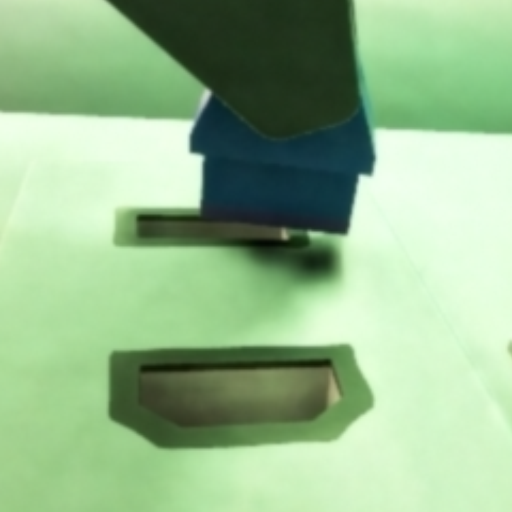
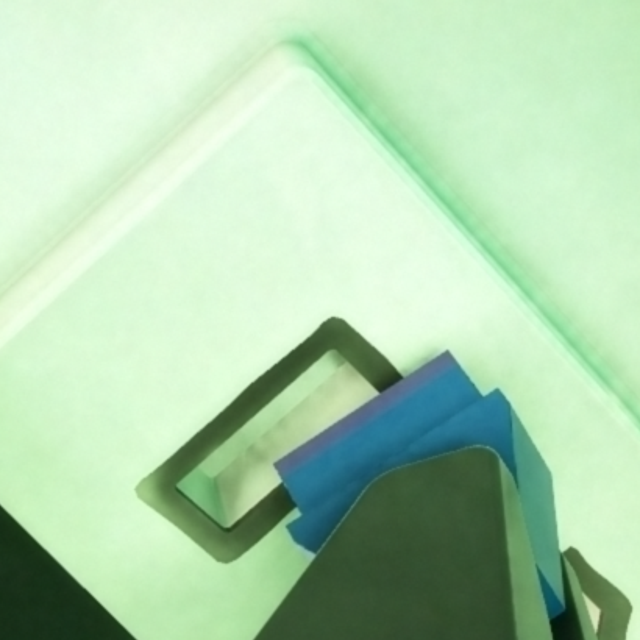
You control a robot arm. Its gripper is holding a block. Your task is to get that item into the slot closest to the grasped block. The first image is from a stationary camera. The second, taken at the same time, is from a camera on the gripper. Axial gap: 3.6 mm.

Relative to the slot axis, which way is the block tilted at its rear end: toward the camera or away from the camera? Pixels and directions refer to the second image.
Away

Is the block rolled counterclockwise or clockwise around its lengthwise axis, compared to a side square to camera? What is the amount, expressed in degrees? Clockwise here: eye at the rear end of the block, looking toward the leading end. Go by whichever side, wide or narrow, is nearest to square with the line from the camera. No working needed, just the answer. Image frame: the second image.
2.6° counterclockwise

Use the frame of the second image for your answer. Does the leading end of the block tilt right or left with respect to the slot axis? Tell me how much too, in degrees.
4.5° left

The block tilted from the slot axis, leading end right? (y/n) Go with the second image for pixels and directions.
No

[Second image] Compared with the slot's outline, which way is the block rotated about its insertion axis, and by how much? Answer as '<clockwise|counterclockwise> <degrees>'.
clockwise 10.2

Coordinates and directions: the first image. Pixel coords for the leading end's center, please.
(276, 213)

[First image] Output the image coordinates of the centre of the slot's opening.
(212, 226)

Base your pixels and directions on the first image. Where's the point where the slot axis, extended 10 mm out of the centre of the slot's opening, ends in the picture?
(213, 152)

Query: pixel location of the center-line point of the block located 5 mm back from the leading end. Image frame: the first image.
(280, 178)

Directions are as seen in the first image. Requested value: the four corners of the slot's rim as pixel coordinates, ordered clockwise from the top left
(135, 214), (283, 216), (291, 239), (134, 238)

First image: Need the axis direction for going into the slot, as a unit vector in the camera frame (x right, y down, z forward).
[-0.11, 0.85, 0.52]

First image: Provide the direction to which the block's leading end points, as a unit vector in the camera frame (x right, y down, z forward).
[-0.16, 0.74, 0.65]

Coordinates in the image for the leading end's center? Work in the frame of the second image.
(376, 429)

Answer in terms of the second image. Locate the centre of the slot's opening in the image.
(279, 443)

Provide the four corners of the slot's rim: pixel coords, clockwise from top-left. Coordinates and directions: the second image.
(171, 487), (333, 345), (386, 398), (228, 536)

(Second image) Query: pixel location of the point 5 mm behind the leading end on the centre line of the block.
(395, 461)

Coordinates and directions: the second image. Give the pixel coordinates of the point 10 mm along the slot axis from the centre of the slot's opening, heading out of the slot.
(299, 497)

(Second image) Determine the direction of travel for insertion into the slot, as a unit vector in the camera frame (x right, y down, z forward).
[-0.25, -0.47, 0.85]

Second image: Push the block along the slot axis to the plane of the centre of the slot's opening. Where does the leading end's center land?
(367, 411)

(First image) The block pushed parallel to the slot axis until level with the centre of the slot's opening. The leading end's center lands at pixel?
(275, 238)

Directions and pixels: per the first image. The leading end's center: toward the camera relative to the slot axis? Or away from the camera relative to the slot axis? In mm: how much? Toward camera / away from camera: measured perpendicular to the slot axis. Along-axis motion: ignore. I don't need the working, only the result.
3 mm toward

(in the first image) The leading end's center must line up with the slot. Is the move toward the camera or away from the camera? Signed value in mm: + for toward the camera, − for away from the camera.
-3

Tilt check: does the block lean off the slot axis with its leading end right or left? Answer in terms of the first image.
Left

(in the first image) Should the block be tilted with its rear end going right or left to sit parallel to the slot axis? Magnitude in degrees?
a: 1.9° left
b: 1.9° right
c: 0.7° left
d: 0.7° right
a
